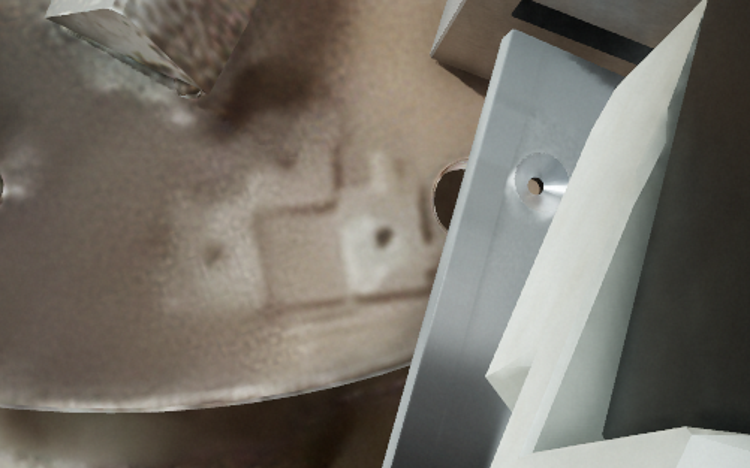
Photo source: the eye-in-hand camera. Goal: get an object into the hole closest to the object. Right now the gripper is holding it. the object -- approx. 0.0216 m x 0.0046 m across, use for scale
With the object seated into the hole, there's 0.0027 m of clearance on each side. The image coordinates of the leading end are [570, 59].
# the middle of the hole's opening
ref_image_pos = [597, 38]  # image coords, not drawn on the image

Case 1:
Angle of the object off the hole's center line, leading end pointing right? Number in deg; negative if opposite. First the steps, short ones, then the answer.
Leading end at [570, 59]
50 mm back along its center line: [487, 368]
If it were straight, that would be at [474, 369]
The difference has a component of 12.6 px right
At about 6.73 px/mm, that's 12.6 / 6.73 = 1.9 mm
Its back end leans asin(1.9 / 50) = 2° that way, so its leading end points left
Answer: -2

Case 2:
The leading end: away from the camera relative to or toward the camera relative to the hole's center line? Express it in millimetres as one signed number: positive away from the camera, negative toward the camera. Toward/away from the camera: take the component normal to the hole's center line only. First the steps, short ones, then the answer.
Leading end at [570, 59], hole at [597, 38]
Gap along the axis ≈ 4.5 mm
Pushed straight in, it lands at [578, 31]
Its miss has a component of 0.4 px toward the camera
Scale that way ≈ 2.16 px/mm
Offset = 0.4 / 2.16 = 0.2 mm
Answer: -0.2

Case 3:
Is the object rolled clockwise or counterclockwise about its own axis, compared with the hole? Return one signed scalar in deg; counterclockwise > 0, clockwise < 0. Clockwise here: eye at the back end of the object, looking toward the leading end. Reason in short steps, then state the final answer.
Across its leading end, its midline runs from [507, 31] to [631, 85]
Matched to the hole, that would run from [504, 34] to [634, 82]
So it's rolled about 7° clockwise
Answer: -7

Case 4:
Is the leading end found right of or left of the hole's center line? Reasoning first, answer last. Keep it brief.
Leading end at [570, 59], hole at [597, 38]
Gap along the axis ≈ 4.5 mm
Pushed straight in, it lands at [578, 31]
Its miss has a component of 20.1 px left
Scale that way ≈ 6.49 px/mm
Offset = 20.1 / 6.49 = 3.1 mm
Answer: left

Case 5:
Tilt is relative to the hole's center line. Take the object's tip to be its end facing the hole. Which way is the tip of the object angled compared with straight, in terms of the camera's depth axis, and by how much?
Away from the camera, 7°

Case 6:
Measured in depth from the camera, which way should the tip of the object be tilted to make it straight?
Toward the camera
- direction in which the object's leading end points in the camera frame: [0.25, -0.95, 0.18]
